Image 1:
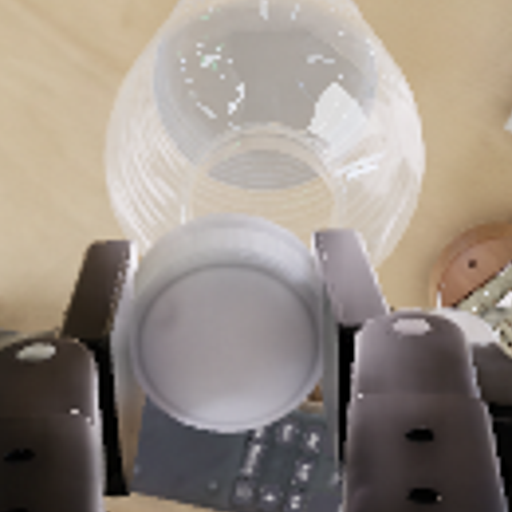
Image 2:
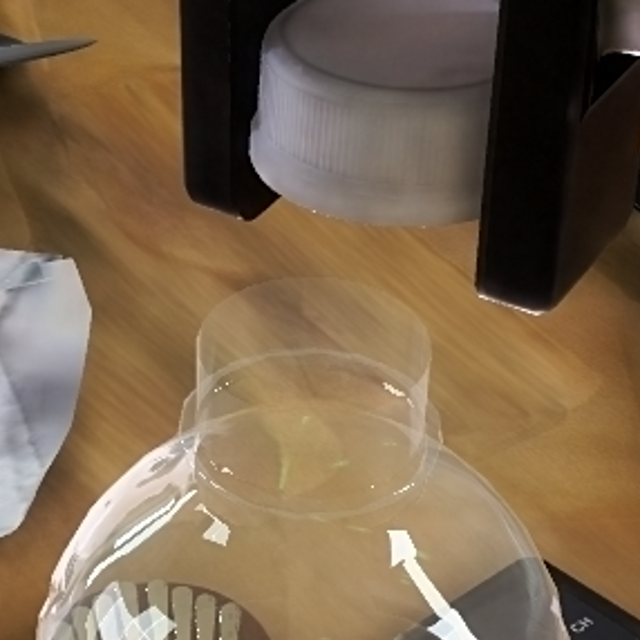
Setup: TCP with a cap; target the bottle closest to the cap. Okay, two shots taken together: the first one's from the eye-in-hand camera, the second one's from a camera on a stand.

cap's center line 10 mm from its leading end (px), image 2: (405, 56)

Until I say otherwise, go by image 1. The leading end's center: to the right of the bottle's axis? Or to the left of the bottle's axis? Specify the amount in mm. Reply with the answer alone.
4 mm left
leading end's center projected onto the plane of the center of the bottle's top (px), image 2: (379, 405)

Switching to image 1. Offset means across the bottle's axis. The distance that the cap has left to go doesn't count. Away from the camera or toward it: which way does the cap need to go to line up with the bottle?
toward

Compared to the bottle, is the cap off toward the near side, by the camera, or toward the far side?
Toward the far side, 7 mm.
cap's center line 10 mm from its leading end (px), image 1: (228, 338)

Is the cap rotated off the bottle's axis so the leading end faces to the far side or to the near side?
near side

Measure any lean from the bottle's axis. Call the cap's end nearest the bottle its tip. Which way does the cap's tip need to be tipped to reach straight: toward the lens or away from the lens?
Away from the lens, by 3.8°.
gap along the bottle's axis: 30 mm
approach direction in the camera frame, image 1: [0.06, -0.29, 0.95]
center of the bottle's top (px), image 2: (310, 421)
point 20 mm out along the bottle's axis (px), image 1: (261, 243)
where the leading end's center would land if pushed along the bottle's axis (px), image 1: (234, 243)
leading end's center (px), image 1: (228, 307)
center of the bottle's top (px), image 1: (262, 206)
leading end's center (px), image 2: (398, 155)
